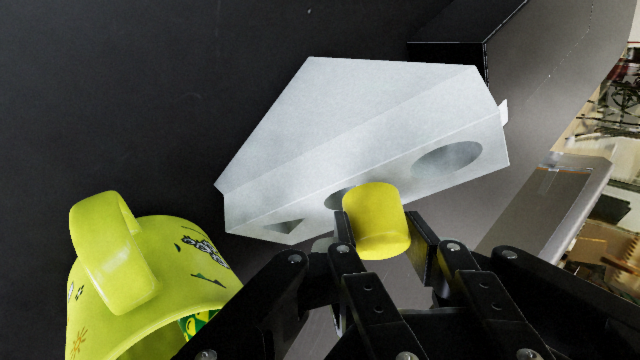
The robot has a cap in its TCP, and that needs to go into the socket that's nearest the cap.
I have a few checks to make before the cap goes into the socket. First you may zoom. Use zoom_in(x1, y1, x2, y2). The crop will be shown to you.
zoom_in(250, 130, 430, 310)
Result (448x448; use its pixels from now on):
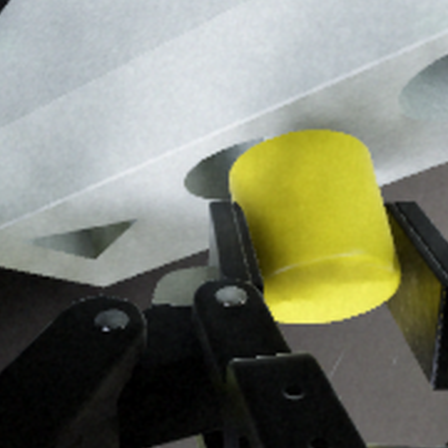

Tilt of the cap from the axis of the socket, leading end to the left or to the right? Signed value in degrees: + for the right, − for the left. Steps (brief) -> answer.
Leading end at (299, 171)
20 mm back along its center line: (315, 252)
If it were straight, that would be at (322, 258)
The difference has a component of 5.8 px to the left
At about 4.88 px/mm, that's 5.8 / 4.88 = 1.2 mm
Its rear end leans asin(1.2 / 20) = 3° that way, so its leading end points to the right
So: 3

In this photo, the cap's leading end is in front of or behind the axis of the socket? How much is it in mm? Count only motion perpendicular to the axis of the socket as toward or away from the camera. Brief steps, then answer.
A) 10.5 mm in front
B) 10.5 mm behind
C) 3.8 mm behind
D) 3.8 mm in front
Leading end at (299, 171), socket at (259, 169)
Gap along the axis ≈ 4.0 mm
Pushed straight in, it lands at (294, 154)
Its miss has a component of 6.3 px toward the viewer
Scale that way ≈ 1.64 px/mm
Offset = 6.3 / 1.64 = 3.8 mm
So: D

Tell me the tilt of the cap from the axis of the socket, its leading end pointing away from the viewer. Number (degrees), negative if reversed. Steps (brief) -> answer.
If it were straight, the cap would be seen about 69° from end-on
It's seen about 58° from end-on
Its rear end leans 69 - 58 = 11° toward the viewer, so its leading end points away from the viewer
So: 11

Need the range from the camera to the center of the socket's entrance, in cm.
17.7 cm

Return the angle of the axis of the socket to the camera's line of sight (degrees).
69°

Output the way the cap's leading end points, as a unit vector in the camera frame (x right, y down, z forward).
[-0.07, -0.80, 0.60]
